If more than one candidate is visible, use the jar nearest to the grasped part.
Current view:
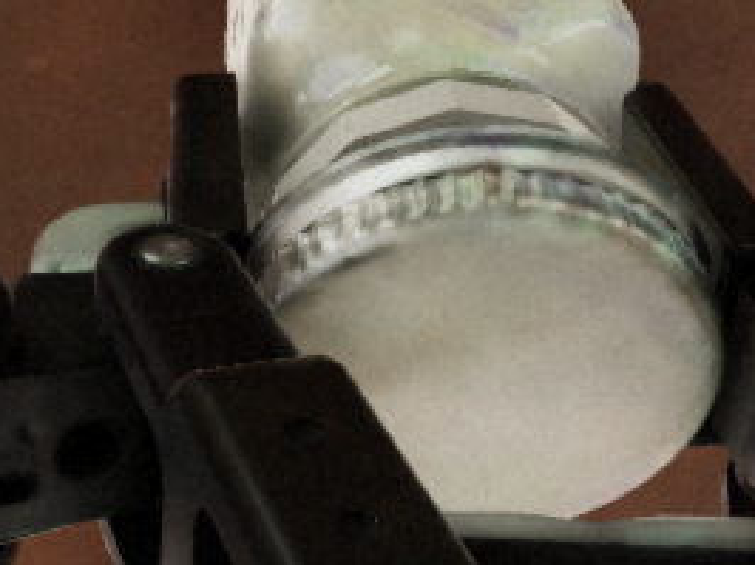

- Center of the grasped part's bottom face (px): (463, 306)
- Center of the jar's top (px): (460, 289)
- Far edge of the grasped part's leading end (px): (510, 458)
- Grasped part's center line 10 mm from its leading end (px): (479, 389)
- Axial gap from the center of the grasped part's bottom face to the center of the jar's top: 6 mm
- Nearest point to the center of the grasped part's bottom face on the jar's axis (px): (470, 322)
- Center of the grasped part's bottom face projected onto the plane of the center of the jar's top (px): (454, 274)
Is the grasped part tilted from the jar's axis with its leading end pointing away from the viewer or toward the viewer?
Toward
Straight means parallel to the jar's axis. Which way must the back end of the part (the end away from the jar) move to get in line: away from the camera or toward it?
Toward it
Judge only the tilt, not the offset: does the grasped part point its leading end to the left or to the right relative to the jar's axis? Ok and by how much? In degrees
4° right
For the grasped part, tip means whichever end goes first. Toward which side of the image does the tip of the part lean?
Right
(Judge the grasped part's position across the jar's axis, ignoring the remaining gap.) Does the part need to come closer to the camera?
No.
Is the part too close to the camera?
Yes.
